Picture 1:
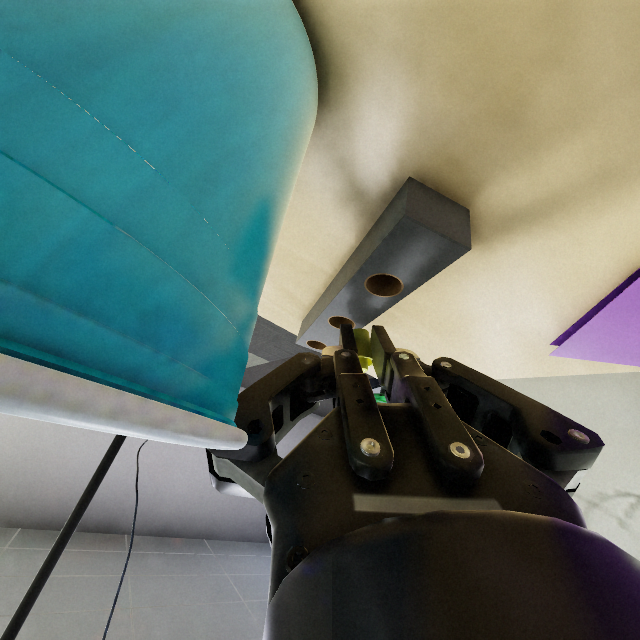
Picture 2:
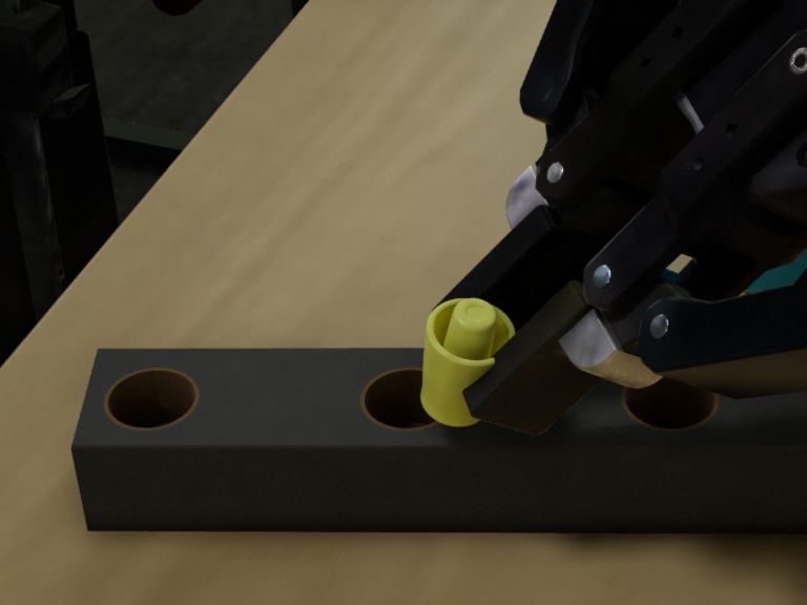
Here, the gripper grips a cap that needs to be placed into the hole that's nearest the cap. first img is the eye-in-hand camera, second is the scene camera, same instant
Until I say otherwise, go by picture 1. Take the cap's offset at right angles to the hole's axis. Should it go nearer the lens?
No

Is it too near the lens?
Yes

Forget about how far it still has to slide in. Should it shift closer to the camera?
No

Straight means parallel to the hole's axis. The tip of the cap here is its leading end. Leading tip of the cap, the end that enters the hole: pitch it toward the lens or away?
Toward the lens

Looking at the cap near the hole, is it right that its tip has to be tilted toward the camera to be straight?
Yes

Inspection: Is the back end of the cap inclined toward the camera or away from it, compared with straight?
The back end is inclined 6.8° toward the camera.

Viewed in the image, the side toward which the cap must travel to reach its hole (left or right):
Left

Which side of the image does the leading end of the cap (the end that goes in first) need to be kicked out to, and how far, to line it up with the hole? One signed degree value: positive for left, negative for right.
-12.1°
